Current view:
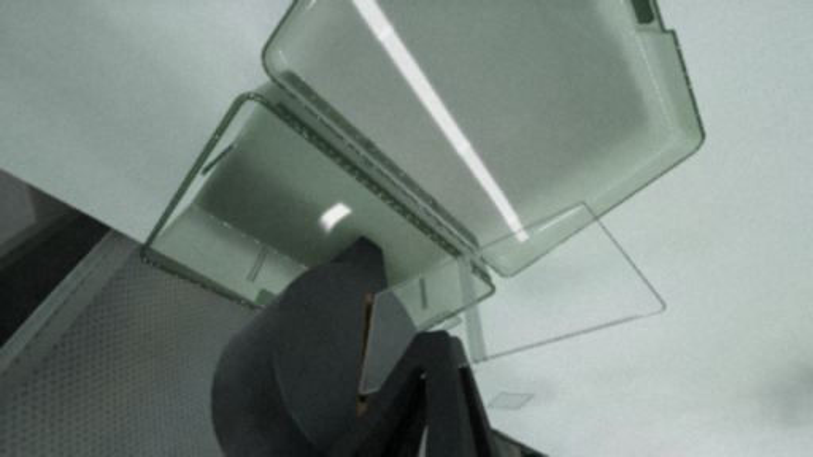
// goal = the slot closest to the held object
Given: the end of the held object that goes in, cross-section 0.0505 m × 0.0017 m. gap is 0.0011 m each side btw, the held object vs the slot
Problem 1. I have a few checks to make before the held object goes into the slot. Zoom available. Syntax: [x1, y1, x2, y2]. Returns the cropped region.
[280, 0, 730, 450]
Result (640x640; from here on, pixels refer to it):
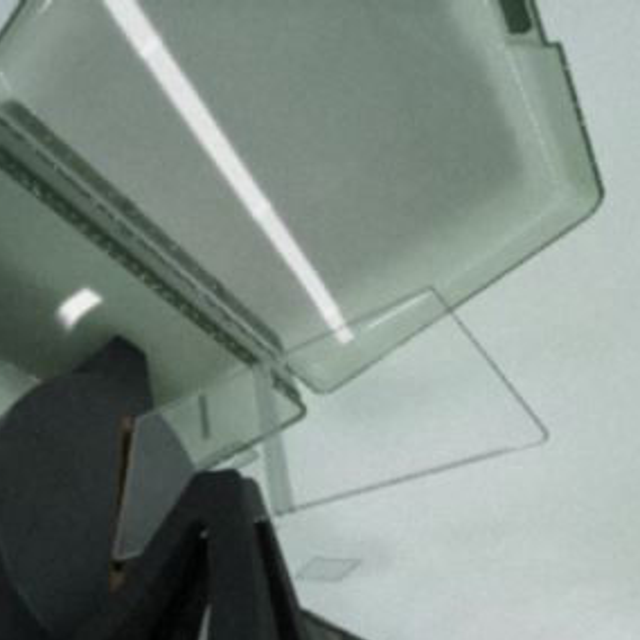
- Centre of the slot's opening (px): [122, 490]
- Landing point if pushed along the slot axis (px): [109, 490]
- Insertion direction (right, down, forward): [-0.72, 0.56, 0.42]
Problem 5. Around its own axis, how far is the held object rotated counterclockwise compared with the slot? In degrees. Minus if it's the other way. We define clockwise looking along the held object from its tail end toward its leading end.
-4
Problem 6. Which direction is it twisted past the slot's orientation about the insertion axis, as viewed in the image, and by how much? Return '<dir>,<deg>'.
clockwise,4
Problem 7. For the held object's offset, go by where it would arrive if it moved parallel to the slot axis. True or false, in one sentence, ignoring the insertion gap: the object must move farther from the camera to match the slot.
True, it must move farther from the camera.
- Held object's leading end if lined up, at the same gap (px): [140, 480]
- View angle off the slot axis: 47°
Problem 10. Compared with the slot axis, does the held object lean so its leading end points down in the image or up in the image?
Up
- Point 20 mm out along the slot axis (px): [162, 467]
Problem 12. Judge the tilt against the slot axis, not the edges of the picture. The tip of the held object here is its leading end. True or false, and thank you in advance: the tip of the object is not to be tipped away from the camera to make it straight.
False
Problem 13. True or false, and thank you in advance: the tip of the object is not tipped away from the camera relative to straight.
True
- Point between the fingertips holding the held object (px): [225, 476]
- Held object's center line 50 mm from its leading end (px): [257, 430]
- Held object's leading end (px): [127, 479]
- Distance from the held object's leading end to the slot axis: 6 mm
